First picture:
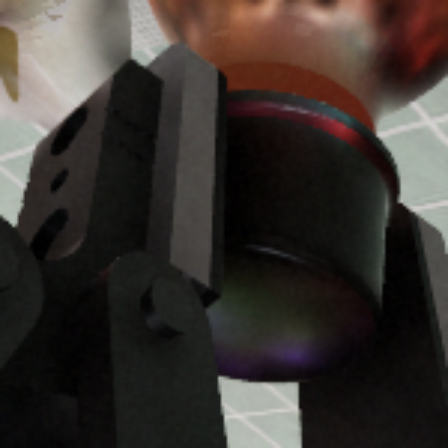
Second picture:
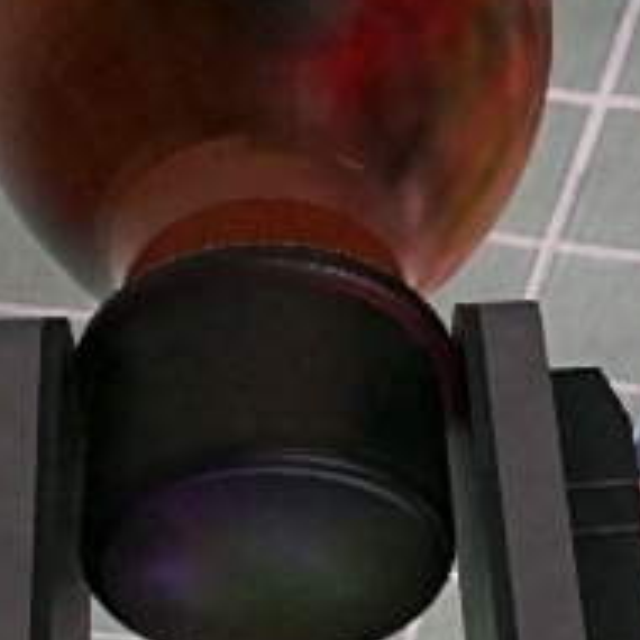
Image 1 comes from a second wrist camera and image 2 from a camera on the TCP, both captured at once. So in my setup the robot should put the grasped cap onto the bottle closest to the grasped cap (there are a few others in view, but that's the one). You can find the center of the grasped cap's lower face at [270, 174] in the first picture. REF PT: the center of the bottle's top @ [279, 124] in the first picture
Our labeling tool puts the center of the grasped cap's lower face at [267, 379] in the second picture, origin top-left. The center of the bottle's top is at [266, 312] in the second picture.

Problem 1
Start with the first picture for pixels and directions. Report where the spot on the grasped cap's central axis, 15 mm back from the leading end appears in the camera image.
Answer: [255, 277]

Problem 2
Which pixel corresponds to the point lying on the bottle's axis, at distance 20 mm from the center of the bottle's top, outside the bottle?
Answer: [249, 256]

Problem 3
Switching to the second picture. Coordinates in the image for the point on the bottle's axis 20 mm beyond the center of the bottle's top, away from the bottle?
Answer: [270, 473]

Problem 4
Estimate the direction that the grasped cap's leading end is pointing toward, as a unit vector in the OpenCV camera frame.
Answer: [-0.06, -0.78, 0.62]

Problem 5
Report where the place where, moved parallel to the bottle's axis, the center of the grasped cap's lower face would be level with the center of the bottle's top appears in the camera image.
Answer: [265, 317]

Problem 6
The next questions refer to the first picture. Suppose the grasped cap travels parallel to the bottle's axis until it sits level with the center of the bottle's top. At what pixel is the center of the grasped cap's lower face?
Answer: [282, 123]

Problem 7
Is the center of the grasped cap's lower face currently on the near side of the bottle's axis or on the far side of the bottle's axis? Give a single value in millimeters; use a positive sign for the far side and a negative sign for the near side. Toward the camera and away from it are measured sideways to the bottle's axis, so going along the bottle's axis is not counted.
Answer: -0.4

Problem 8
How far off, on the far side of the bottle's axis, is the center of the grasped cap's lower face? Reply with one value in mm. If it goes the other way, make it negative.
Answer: -0.4

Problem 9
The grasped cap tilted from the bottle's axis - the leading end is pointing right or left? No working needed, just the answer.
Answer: left

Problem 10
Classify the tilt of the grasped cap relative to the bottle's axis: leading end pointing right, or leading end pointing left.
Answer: left

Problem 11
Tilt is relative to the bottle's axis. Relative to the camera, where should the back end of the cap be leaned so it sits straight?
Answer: Away from the camera

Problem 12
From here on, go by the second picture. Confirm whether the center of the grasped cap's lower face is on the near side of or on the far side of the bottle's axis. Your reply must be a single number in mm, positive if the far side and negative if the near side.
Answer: 0.5
